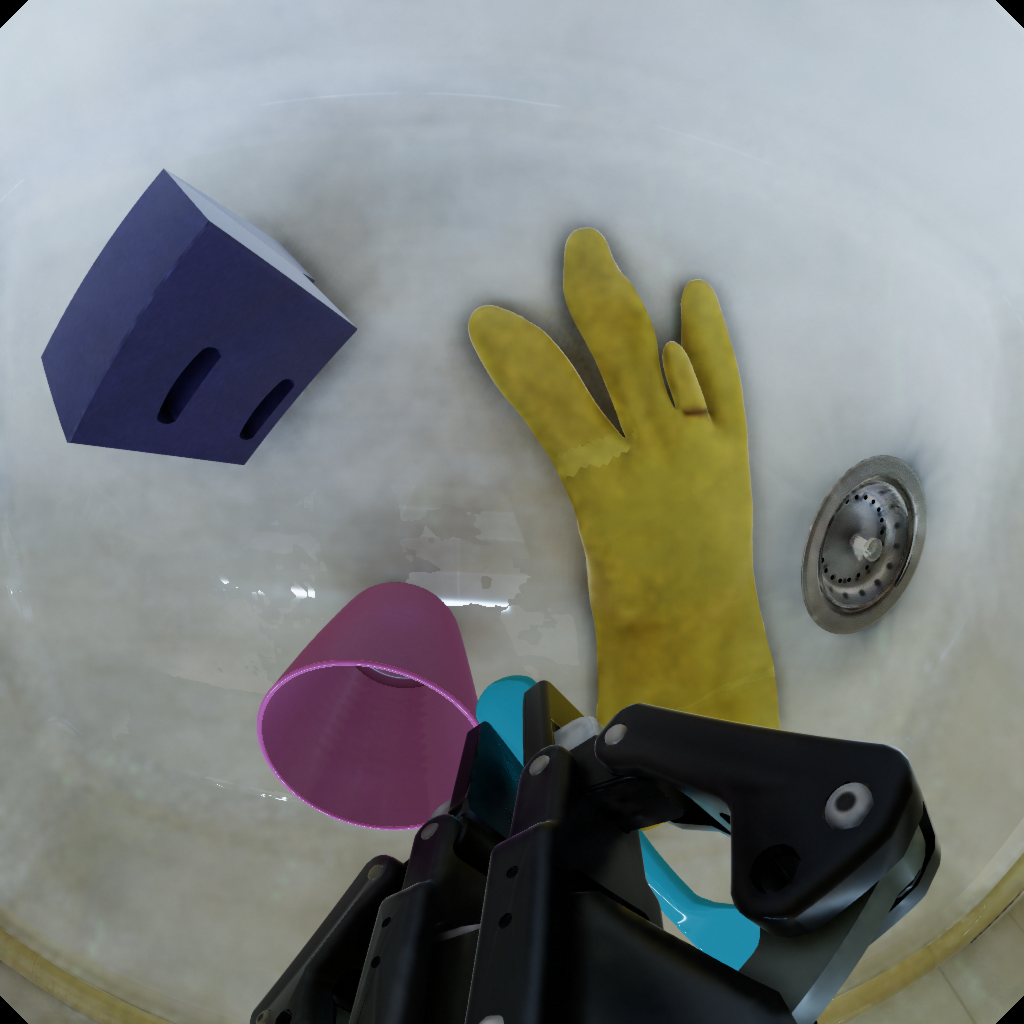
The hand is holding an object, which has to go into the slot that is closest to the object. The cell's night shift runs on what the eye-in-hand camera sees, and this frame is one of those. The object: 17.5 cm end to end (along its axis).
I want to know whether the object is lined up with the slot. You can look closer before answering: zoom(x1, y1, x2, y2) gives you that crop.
zoom(100, 250, 630, 780)
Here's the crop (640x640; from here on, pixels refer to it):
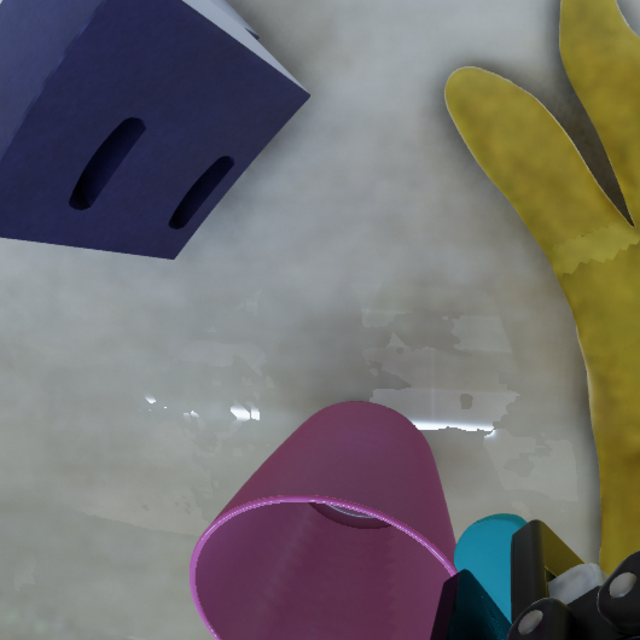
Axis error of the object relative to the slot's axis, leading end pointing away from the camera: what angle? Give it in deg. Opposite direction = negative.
8
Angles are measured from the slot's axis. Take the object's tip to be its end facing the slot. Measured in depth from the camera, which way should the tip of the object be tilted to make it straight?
Toward the camera
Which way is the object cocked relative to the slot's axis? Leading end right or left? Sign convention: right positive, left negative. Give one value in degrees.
7
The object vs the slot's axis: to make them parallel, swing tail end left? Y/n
no
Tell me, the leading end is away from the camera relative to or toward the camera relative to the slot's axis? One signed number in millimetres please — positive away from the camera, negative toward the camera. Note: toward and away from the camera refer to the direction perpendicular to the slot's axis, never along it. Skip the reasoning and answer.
6.3
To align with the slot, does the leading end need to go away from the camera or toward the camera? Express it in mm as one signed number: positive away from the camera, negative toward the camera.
-6.3
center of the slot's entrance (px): (199, 192)
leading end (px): (472, 523)
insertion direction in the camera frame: [-0.69, -0.72, 0.12]
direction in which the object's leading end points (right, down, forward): [-0.60, -0.75, 0.27]
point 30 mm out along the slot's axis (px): (256, 266)
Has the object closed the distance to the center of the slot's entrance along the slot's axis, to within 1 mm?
no
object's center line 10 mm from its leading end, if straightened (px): (500, 552)
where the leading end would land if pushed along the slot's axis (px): (201, 206)
